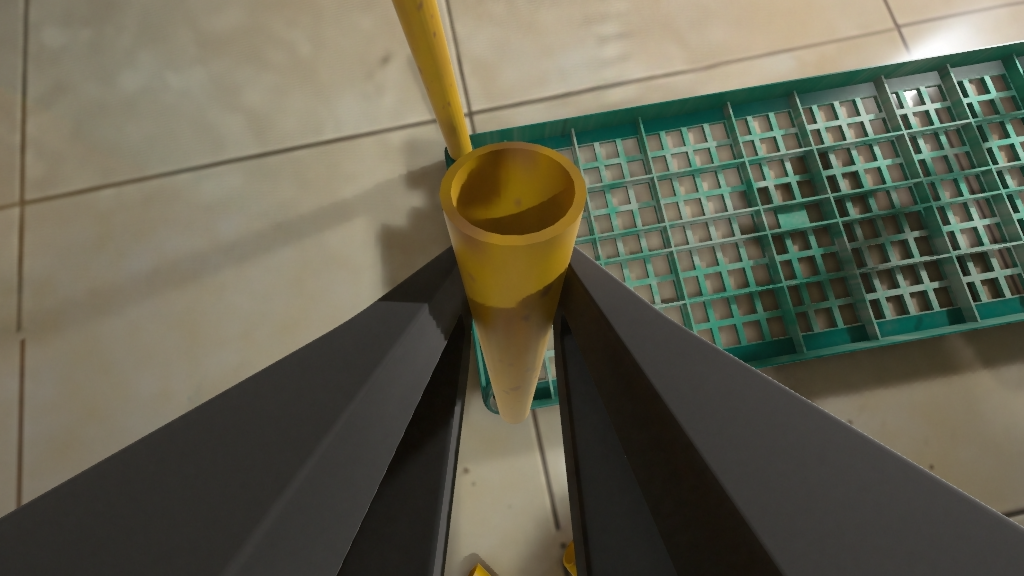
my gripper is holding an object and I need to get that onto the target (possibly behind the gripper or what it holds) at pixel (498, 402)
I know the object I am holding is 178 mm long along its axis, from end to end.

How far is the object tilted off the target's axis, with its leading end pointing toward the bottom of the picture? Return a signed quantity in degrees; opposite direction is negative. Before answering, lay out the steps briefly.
Leading end at [514, 407]
50 mm back along its center line: [514, 390]
If it were straight, that would be at [513, 433]
The difference has a component of 40.3 px toward the top of the picture
At about 2.17 px/mm, that's 40.3 / 2.17 = 18.6 mm
Its tail end leans asin(18.6 / 50) = 22° that way, so its leading end points toward the bottom of the picture
So: 22
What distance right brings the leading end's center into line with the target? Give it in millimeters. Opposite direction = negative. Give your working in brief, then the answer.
Leading end at [514, 407], target at [498, 402]
Gap along the axis ≈ 9.6 mm
Pushed straight on, it lands at [514, 404]
Its miss has a component of 15.4 px right
Scale that way ≈ 1.5 px/mm
Offset = 15.4 / 1.5 = 10.3 mm
So: -10.3
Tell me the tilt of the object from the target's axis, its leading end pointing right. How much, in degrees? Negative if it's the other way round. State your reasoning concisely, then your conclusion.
Leading end at [514, 407]
50 mm back along its center line: [514, 390]
If it were straight, that would be at [513, 433]
The difference has a component of 0.7 px right
At about 2.07 px/mm, that's 0.7 / 2.07 = 0.3 mm
Its tail end leans asin(0.3 / 50) = 0° that way
So: 0
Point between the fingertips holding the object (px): [512, 265]
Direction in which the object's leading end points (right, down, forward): [0.01, 0.50, 0.86]
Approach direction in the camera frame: [0.02, 0.14, 0.99]
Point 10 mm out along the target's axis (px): [498, 405]
